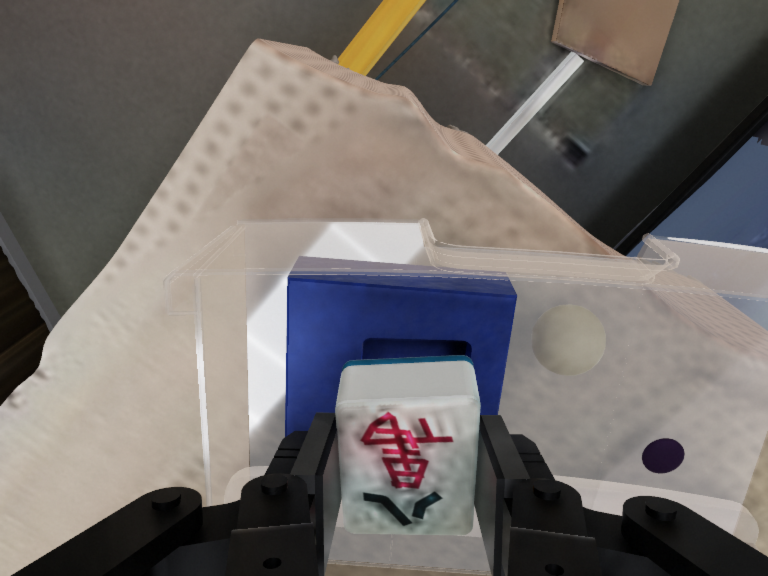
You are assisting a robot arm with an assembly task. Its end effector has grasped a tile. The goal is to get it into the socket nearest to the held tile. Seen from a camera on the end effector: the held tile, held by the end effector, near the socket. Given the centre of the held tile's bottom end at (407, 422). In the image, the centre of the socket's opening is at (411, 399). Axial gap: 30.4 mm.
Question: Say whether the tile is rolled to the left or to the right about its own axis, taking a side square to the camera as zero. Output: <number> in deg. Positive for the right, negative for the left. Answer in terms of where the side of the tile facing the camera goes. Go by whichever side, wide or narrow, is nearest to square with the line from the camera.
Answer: 0
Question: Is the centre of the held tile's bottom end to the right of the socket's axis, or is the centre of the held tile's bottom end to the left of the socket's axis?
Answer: left
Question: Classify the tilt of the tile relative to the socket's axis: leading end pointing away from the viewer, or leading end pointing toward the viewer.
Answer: toward
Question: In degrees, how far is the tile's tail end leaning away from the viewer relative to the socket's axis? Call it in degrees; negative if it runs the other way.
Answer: 6
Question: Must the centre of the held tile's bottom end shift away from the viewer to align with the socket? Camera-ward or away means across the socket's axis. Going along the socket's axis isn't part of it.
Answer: yes
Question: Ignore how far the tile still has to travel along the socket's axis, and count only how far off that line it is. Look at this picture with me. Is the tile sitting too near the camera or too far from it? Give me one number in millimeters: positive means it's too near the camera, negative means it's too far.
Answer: +11.5 mm
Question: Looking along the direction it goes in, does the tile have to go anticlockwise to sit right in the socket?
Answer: No
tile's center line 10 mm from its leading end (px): (407, 447)
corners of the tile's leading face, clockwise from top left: (341, 353), (473, 353), (466, 483), (349, 482)
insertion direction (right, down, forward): [0.03, -0.35, 0.94]
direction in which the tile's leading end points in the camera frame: [0.03, -0.45, 0.89]
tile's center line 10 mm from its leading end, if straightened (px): (407, 443)
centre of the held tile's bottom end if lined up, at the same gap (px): (412, 457)
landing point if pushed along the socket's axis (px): (407, 368)
